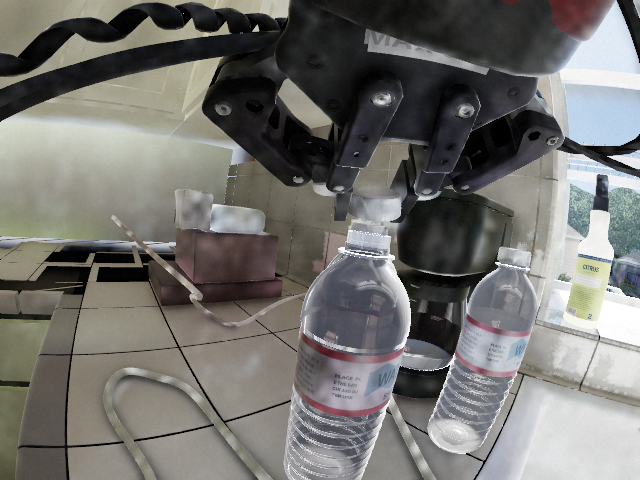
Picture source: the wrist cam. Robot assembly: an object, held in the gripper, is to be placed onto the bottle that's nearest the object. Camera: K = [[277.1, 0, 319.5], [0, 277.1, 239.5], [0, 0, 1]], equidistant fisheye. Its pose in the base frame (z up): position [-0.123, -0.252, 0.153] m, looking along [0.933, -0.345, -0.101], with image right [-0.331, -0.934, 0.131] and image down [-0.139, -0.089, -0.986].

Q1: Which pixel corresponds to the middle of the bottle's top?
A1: (369, 233)
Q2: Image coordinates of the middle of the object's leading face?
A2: (373, 211)
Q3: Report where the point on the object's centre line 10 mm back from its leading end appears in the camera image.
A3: (375, 194)
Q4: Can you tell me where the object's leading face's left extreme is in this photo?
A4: (346, 208)
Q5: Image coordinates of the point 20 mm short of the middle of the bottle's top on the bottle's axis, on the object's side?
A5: (374, 197)
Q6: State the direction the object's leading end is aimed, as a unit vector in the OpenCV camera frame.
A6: [-0.02, 0.90, 0.43]
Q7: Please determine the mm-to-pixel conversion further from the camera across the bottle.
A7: 0.1
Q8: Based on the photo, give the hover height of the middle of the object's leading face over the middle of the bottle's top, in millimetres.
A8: 12.1 mm
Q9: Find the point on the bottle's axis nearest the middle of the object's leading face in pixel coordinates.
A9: (372, 211)
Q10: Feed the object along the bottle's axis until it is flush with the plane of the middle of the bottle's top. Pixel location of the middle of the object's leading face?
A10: (370, 233)
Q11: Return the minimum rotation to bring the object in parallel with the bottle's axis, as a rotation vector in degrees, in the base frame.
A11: [12, 17, 0]
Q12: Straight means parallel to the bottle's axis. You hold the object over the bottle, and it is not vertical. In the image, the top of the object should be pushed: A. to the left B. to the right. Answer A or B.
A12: B
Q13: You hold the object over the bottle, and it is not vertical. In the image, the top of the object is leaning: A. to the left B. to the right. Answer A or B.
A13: A
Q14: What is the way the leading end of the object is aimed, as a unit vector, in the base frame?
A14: [0.29, -0.21, -0.94]
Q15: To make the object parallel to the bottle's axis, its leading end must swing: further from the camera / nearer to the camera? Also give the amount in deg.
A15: nearer, 21°
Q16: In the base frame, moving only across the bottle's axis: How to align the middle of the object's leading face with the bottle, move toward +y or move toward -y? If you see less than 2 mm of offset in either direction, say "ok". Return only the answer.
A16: ok
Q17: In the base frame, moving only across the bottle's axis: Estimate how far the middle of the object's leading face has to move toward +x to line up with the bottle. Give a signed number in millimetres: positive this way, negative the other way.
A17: 0.7
